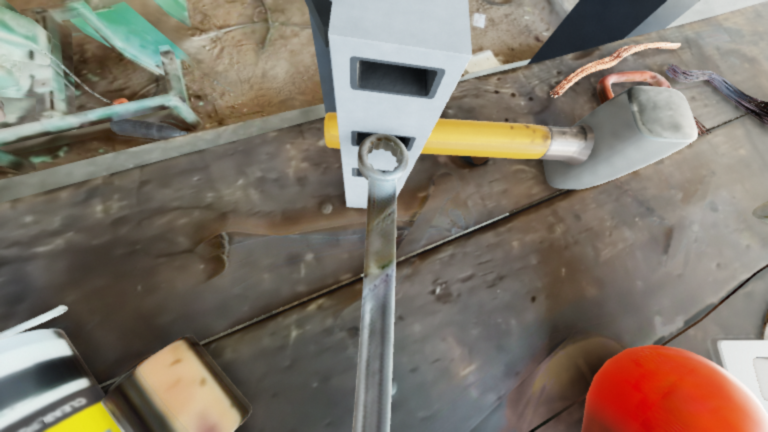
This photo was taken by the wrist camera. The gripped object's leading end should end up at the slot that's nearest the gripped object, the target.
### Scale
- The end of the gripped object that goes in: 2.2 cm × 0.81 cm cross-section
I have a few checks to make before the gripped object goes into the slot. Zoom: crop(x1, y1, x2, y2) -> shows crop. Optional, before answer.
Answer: crop(240, 40, 490, 290)
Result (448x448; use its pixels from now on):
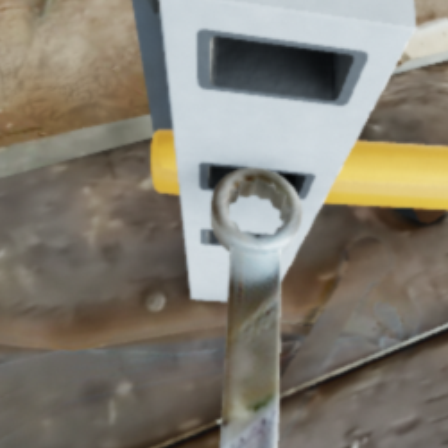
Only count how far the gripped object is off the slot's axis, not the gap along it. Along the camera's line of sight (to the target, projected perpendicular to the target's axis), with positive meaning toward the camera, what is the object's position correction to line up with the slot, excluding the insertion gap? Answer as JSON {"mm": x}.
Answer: {"mm": -4}
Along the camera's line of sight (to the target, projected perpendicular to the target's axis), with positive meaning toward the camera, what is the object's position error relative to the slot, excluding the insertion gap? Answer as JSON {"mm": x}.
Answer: {"mm": 4}
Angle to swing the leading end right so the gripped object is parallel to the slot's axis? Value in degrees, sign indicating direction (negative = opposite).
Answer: -1
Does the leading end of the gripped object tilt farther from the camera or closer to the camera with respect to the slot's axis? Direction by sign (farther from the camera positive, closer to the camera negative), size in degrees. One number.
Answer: 1
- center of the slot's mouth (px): (255, 182)
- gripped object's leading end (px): (256, 175)
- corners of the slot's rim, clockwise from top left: (208, 165), (306, 175), (297, 197), (208, 188)
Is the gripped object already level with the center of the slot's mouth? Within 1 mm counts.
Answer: yes
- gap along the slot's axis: 0 mm
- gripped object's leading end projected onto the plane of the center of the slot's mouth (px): (256, 174)
